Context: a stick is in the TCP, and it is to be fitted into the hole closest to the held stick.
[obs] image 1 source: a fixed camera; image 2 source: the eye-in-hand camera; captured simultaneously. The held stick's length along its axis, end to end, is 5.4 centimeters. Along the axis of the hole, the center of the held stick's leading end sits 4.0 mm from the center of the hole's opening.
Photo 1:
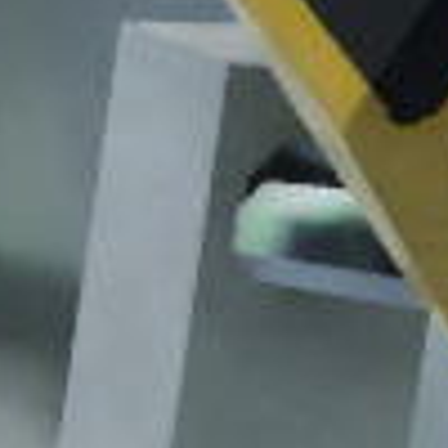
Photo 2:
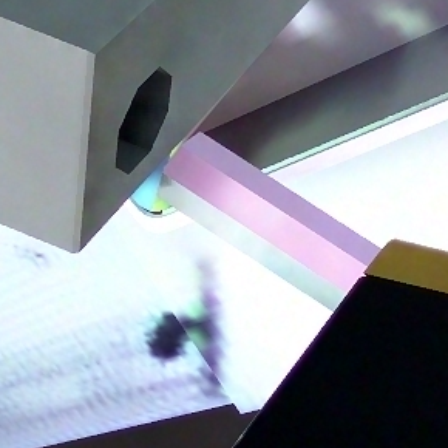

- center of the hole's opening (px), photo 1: [299, 206]
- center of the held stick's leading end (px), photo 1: [278, 232]
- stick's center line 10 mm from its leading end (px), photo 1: [346, 243]
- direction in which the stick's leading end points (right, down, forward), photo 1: [-0.44, -0.05, 0.90]
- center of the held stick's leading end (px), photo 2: [182, 166]
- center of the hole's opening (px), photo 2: [144, 121]
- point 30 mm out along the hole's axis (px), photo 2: [436, 236]
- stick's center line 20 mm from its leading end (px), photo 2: [352, 277]
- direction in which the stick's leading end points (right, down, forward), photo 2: [-0.84, -0.52, 0.18]
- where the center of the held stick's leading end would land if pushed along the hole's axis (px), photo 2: [145, 152]
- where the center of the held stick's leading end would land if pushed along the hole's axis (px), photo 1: [248, 219]
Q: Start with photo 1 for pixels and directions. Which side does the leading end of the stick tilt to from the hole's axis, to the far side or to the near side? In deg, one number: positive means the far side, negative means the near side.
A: 8.8
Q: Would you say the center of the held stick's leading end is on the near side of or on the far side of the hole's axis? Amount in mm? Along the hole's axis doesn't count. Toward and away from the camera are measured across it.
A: near side, 4 mm
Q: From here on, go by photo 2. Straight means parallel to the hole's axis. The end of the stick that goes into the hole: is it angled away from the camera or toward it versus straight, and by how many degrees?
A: Away from the camera, 2.8°
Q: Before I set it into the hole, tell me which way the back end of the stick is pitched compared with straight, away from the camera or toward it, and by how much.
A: Toward the camera by 2.8°
